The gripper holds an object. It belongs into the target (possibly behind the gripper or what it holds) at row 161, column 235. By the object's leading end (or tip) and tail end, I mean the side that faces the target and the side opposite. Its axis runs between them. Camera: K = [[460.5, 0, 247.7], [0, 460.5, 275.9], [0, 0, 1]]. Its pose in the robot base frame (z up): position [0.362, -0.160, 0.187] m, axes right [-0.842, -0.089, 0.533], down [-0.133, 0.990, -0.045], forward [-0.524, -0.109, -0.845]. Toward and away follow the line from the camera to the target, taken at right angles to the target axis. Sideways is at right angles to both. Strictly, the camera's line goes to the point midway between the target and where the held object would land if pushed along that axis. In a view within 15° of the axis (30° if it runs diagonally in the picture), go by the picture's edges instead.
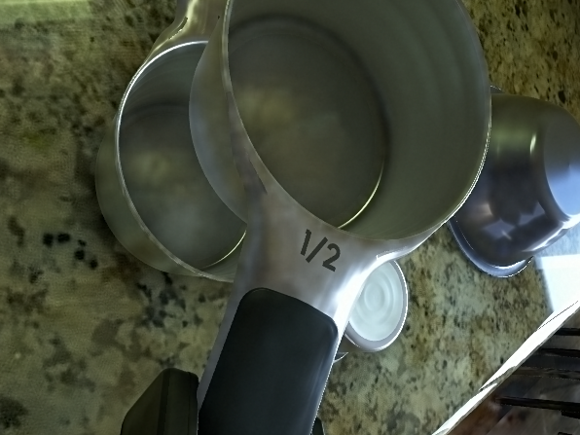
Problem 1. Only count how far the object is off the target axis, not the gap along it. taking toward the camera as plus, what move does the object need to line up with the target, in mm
-1 mm

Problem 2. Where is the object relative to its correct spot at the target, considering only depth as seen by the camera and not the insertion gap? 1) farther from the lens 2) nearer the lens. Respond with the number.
2

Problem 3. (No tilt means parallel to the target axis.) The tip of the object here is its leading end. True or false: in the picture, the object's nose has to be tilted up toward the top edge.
True

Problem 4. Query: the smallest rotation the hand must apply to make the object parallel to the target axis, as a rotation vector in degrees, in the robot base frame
[2, -8, 0]

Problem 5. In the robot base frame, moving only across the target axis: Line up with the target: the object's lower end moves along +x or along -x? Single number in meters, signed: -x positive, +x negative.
+0.001

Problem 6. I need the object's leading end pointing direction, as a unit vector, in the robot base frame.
[-0.14, -0.03, -0.99]

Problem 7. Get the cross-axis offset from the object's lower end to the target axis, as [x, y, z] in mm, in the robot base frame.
[-1.2, -0.8, 0.0]

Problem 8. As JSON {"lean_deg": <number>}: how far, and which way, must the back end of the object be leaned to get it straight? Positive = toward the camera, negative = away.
{"lean_deg": -7.6}

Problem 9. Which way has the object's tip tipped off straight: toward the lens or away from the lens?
Away from the lens, by 7.6°.

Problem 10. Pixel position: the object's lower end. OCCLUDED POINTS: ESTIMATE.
(297, 130)

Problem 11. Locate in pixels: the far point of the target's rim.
(312, 122)

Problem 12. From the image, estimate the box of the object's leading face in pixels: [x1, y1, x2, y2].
[188, 16, 386, 242]

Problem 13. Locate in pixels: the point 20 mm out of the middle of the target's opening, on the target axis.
(267, 145)

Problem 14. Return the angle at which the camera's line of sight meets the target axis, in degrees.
34.6 degrees

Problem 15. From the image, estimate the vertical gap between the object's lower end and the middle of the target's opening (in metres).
0.037 m

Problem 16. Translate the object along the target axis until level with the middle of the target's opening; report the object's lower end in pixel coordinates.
(232, 162)
